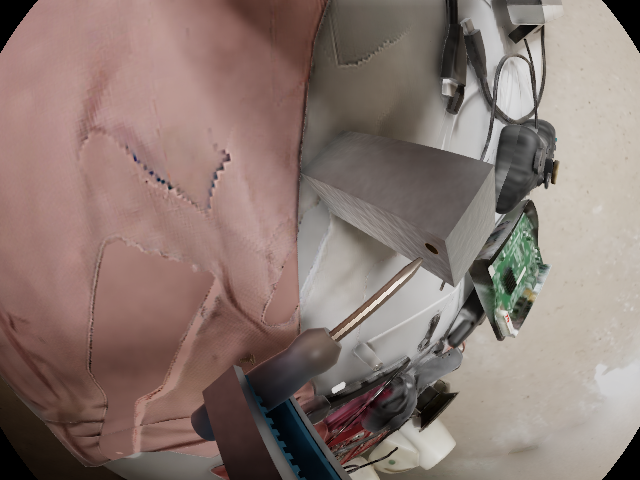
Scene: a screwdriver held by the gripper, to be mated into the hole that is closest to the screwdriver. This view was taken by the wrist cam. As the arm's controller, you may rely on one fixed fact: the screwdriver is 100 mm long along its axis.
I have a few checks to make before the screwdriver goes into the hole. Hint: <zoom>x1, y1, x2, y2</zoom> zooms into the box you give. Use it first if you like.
<zoom>360, 220, 480, 340</zoom>
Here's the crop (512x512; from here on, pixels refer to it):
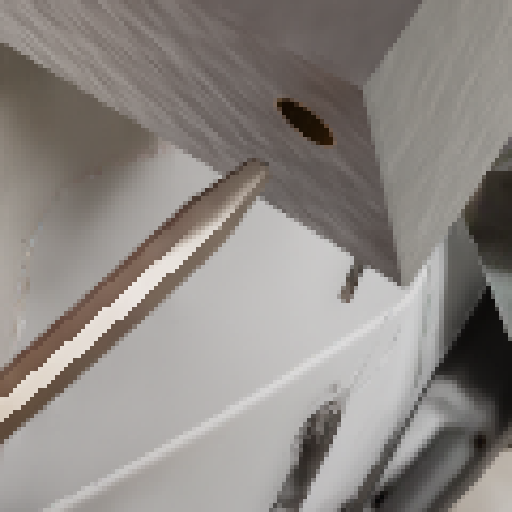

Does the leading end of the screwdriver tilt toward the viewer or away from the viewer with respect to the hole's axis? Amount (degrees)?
Toward, 1°

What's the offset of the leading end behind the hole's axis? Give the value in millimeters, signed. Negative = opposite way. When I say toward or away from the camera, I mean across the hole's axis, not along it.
8

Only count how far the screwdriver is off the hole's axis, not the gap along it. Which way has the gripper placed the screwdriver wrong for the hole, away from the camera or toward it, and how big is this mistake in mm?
Away from the camera, 8 mm.

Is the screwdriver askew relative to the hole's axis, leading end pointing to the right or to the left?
Right

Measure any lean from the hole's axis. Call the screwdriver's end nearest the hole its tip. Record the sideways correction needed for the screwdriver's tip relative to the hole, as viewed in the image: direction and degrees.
Left, 8°
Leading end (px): [266, 163]
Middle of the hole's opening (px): [305, 122]
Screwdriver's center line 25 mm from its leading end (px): [7, 400]
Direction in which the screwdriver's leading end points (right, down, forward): [0.75, -0.66, 0.02]
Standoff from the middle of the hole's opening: 1 mm
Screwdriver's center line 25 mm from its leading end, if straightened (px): [40, 434]
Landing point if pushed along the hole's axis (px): [278, 147]
